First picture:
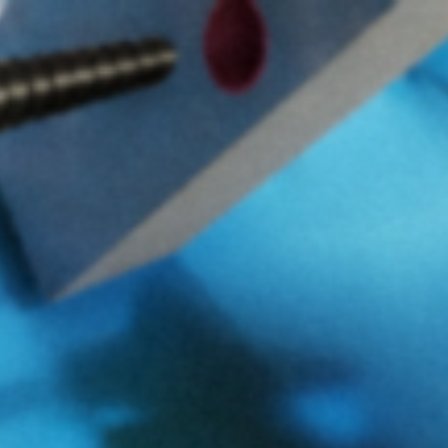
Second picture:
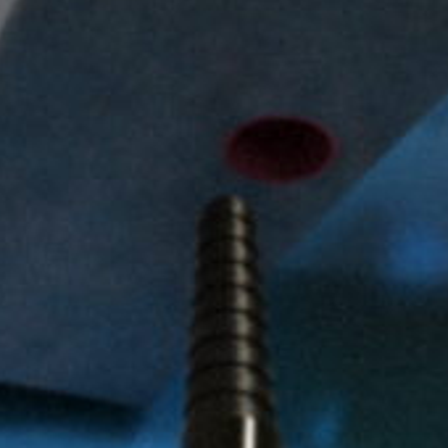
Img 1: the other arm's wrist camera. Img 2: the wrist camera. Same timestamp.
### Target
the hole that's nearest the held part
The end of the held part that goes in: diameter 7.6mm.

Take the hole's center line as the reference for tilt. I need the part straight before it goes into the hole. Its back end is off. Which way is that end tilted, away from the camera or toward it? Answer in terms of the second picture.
Toward the camera.
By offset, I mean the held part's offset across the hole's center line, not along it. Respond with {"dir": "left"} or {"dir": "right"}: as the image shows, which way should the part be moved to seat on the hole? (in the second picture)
{"dir": "right"}
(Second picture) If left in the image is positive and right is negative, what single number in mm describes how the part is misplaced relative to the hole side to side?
+6.1 mm
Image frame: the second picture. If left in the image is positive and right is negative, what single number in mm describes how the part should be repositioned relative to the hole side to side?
-6.1 mm
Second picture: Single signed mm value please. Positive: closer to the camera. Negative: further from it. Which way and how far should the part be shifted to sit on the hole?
3.7
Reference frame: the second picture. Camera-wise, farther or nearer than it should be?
Farther
